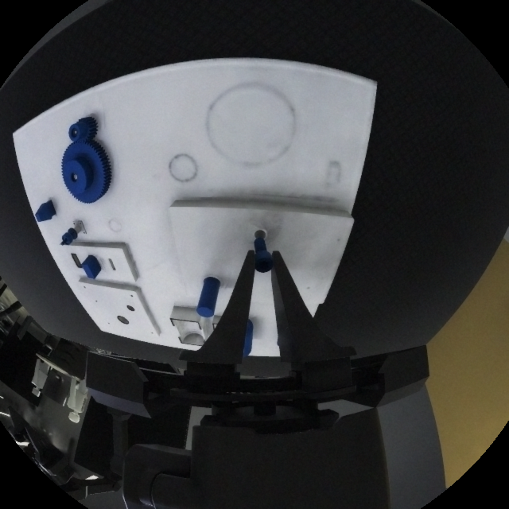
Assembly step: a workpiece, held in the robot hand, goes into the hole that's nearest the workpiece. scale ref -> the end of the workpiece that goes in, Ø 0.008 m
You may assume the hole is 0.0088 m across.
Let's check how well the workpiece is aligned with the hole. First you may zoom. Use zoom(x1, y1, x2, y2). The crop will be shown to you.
zoom(210, 190, 310, 290)
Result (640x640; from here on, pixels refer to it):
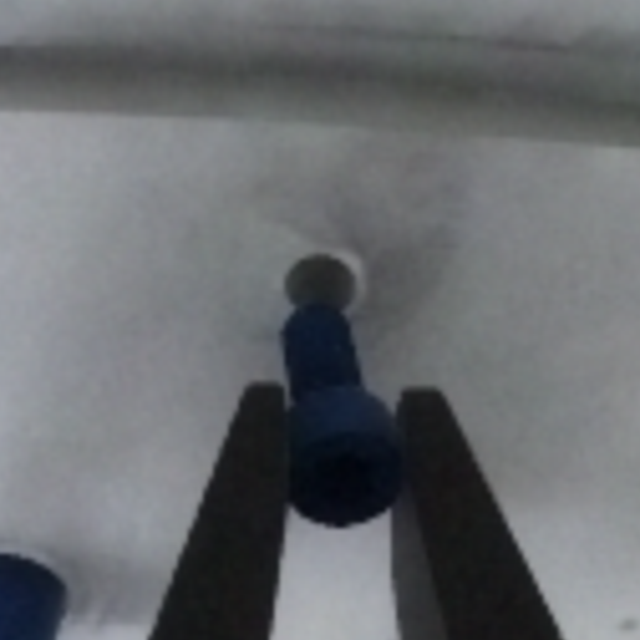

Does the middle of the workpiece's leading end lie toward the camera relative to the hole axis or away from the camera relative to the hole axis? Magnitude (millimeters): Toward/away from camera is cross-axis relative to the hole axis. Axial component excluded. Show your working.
Leading end at [314, 330], hole at [320, 286]
Gap along the axis ≈ 12.9 mm
Pushed straight in, it lands at [316, 272]
Its miss has a component of 14.5 px toward the camera
Scale that way ≈ 6.78 px/mm
Offset = 14.5 / 6.78 = 2.1 mm
Answer: 2.1 mm toward

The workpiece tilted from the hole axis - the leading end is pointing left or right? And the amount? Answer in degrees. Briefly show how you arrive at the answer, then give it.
Leading end at [314, 330]
20 mm back along its center line: [335, 433]
If it were straight, that would be at [312, 437]
The difference has a component of 23.2 px right
At about 9.57 px/mm, that's 23.2 / 9.57 = 2.4 mm
Its tail end leans asin(2.4 / 20) = 7° that way, so its leading end points left
Answer: 7° left

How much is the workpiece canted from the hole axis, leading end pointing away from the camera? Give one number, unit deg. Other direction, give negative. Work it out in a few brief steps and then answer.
Leading end at [314, 330]
20 mm back along its center line: [335, 433]
If it were straight, that would be at [312, 437]
The difference has a component of 3.6 px toward the camera
At about 7.47 px/mm, that's 3.6 / 7.47 = 0.5 mm
Its tail end leans asin(0.5 / 20) = 1° that way, so its leading end points away from the camera
Answer: 1
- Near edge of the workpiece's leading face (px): [315, 300]
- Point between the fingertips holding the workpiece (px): [327, 408]
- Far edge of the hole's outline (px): [320, 316]
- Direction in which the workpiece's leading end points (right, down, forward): [-0.09, -0.59, 0.80]
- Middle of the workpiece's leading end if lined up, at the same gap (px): [319, 345]
